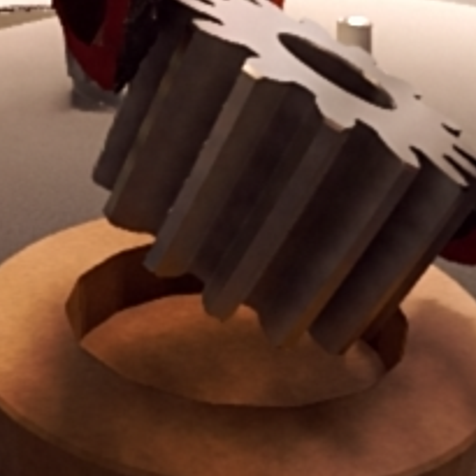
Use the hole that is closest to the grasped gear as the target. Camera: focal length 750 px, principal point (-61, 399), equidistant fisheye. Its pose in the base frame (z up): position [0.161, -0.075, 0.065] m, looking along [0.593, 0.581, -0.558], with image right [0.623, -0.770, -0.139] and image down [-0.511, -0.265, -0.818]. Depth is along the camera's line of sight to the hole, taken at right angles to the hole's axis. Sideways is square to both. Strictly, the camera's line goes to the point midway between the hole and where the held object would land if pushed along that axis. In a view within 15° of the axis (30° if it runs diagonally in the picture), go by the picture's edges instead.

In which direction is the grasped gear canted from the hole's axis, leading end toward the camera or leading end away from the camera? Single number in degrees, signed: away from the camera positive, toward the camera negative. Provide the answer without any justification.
7

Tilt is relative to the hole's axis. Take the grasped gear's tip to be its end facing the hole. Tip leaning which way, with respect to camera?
Away from the camera.

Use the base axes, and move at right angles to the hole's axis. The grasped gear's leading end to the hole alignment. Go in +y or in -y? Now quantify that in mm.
0.3 mm +y

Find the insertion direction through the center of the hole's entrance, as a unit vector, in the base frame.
[0.00, 0.00, -1.00]

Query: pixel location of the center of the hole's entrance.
(238, 303)

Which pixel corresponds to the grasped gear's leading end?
(243, 233)

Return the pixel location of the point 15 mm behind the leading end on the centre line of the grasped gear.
(298, 139)

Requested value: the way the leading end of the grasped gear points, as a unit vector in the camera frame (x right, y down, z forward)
[-0.23, 0.63, 0.75]

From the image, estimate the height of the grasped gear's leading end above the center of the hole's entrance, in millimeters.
10.6

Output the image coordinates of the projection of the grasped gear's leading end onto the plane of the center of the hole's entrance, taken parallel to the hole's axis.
(239, 306)
